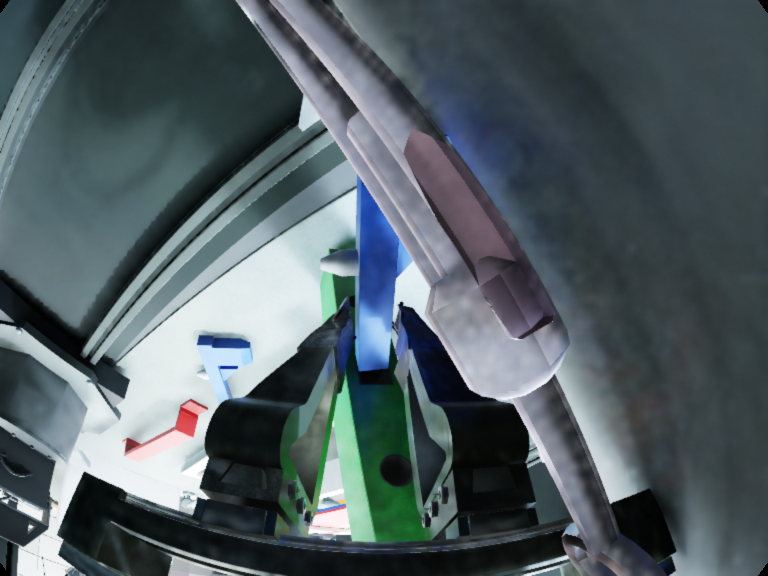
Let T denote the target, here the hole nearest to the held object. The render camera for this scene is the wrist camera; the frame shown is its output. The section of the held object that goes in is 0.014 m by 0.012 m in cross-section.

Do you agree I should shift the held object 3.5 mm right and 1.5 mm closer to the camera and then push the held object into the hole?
Not yet. Swing the held object's back end 15 degrees right, pivoting on its leading end. Then make that move, and guide it straight in.
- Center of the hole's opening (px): (374, 372)
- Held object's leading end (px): (371, 361)
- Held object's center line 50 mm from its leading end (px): (375, 270)
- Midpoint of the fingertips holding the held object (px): (373, 316)
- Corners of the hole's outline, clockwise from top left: (356, 360), (386, 361), (392, 383), (361, 383)
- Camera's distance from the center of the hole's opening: 15.9 cm
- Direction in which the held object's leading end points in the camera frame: [-0.05, 0.84, 0.55]
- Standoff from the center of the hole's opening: 4.8 mm
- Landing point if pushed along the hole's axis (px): (368, 367)
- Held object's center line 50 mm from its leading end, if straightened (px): (407, 280)
